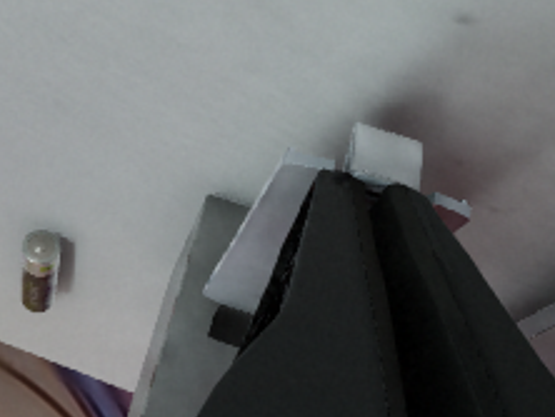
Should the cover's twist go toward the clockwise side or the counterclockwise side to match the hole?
clockwise

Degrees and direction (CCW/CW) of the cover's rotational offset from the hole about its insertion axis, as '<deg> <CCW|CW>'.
3 CCW

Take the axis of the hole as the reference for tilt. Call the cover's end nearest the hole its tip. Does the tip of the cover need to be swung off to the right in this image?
No.

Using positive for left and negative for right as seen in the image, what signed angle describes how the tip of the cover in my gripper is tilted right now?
-2°

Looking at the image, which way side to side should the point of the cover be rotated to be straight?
Left

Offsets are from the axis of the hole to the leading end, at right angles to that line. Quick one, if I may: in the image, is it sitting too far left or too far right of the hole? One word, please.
left

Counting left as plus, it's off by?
5.7 mm

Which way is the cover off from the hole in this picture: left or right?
left

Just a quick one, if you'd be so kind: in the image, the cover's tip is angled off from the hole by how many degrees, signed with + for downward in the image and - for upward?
-4°

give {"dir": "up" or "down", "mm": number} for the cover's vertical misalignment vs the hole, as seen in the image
{"dir": "up", "mm": 4.2}

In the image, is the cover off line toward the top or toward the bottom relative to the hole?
Toward the top
